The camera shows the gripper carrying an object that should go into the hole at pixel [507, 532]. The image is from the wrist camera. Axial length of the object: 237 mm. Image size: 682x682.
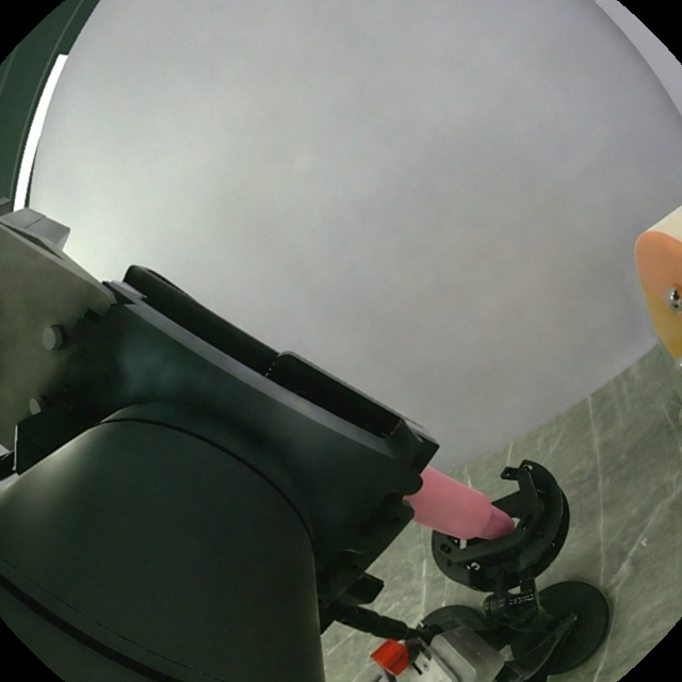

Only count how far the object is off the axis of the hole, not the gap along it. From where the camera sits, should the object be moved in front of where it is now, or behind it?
behind
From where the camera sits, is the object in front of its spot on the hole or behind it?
in front
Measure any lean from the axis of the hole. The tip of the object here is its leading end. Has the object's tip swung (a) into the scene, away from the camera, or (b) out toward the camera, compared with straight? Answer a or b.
b
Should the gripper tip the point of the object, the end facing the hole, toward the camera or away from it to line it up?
Away from it
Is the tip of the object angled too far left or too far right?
Too far right
